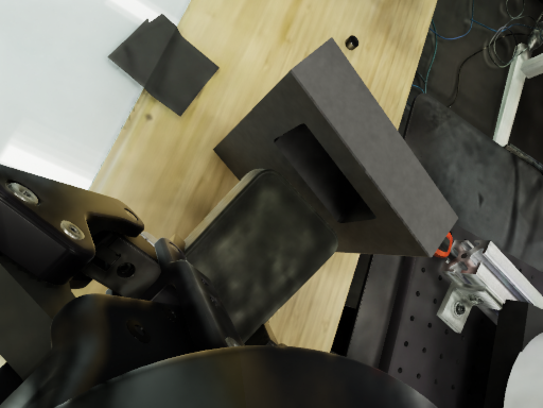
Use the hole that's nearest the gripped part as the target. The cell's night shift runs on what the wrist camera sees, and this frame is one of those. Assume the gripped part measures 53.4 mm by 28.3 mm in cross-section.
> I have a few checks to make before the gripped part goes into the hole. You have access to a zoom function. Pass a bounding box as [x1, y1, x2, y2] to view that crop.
[190, 60, 470, 340]
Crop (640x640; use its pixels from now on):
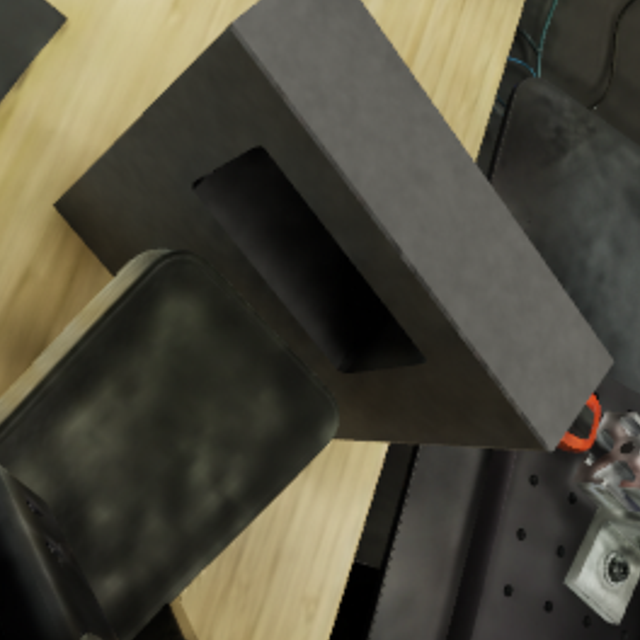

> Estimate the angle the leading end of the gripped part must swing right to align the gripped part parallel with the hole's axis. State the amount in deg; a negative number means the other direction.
0

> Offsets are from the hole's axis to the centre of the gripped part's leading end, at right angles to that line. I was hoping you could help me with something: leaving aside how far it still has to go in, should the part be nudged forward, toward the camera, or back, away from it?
forward

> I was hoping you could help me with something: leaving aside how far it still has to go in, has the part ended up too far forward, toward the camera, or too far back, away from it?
back

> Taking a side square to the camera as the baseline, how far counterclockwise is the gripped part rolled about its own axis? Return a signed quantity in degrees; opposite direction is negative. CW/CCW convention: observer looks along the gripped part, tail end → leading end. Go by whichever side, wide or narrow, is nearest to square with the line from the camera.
-15

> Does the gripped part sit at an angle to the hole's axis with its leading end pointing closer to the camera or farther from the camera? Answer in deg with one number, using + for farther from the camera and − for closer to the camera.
-15

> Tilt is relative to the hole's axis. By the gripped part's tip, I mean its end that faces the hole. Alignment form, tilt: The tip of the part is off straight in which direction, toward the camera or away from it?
The tip is off straight by 15° toward the camera.

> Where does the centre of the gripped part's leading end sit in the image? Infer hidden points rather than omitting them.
(254, 320)

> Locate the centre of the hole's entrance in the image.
(304, 271)

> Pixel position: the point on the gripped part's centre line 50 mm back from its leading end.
(88, 490)

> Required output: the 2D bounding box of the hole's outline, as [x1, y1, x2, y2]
[189, 139, 432, 373]

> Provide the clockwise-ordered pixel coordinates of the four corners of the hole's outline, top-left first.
(189, 185), (258, 139), (432, 366), (340, 373)

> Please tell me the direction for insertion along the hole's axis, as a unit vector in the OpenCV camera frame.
[0.66, -0.65, 0.36]

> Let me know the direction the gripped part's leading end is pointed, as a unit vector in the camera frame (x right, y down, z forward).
[0.70, -0.71, 0.10]

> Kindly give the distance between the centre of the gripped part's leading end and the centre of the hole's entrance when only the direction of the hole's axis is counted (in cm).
1.10 cm

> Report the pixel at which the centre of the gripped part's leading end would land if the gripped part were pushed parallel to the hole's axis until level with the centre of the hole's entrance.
(286, 287)
